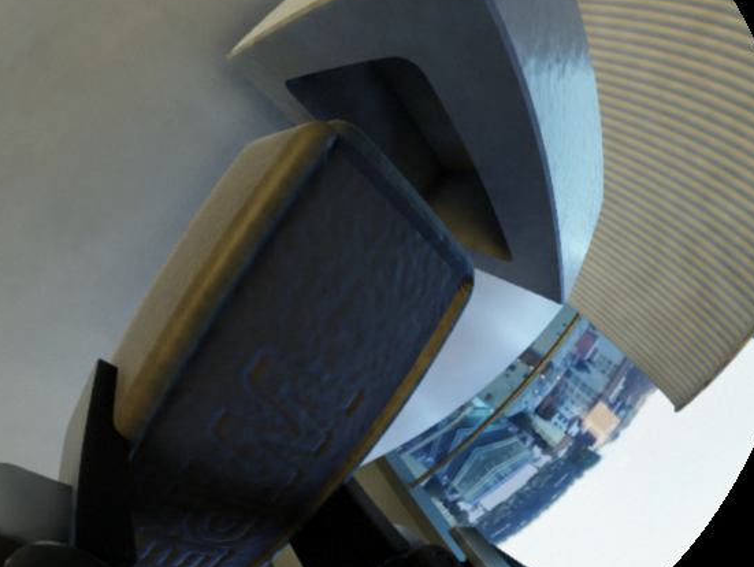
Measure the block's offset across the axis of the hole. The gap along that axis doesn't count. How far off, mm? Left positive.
3 mm
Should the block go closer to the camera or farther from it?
Closer
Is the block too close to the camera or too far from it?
Too far
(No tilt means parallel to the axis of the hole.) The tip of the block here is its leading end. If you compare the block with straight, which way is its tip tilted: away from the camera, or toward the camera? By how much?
Away from the camera, 2 degrees
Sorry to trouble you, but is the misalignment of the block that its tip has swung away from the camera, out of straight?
Yes
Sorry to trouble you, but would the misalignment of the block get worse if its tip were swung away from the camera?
Yes
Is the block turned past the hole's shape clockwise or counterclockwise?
counterclockwise
